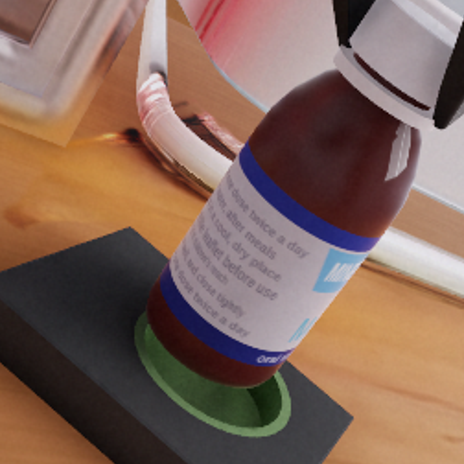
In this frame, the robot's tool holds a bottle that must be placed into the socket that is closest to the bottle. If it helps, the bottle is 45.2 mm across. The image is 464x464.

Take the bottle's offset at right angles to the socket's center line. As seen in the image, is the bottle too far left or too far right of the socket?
Too far left
